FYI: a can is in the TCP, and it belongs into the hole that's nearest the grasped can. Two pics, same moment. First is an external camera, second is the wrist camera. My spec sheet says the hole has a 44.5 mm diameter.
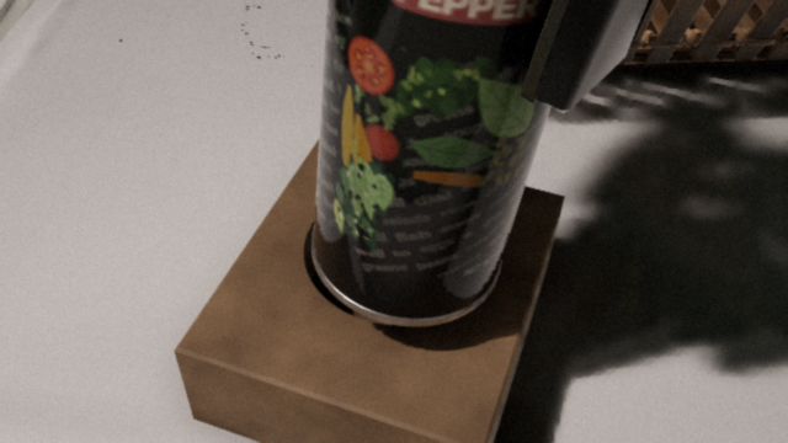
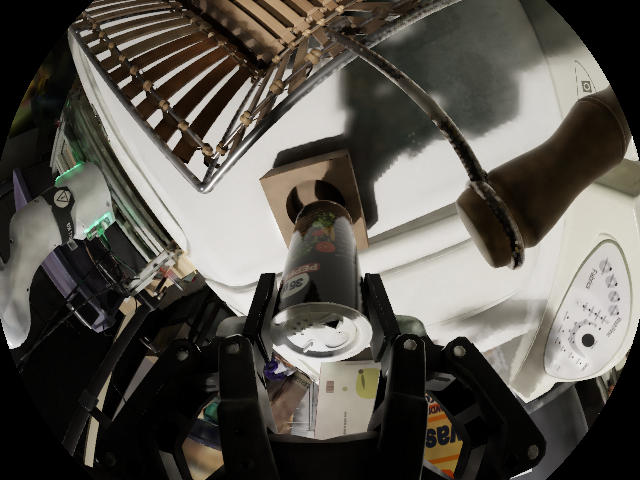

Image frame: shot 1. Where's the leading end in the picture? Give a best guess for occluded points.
[406, 250]
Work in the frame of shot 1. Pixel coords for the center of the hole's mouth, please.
[399, 248]
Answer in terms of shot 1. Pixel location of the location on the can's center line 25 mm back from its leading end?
[422, 164]
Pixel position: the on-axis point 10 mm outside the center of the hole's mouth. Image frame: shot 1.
[400, 218]
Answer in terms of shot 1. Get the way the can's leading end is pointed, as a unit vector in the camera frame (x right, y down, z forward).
[-0.11, 0.68, 0.72]
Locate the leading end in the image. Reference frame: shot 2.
[323, 226]
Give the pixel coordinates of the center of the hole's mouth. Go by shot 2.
[315, 208]
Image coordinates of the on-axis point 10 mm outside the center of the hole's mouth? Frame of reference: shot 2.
[313, 214]
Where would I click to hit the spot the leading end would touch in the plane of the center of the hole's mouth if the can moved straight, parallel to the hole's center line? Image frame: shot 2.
[325, 218]
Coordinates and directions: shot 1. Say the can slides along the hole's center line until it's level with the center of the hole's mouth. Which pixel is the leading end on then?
[404, 285]
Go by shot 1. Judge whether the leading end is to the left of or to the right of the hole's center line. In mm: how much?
1 mm right
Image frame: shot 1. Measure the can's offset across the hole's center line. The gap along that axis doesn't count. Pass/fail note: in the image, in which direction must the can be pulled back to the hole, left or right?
Left
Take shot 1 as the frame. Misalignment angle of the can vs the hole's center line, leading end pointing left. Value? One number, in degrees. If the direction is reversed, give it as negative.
+5
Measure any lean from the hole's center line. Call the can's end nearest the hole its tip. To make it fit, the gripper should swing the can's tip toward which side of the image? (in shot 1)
Right
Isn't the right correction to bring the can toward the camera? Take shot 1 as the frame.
No
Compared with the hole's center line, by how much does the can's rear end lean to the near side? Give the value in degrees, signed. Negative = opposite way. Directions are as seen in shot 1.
+1
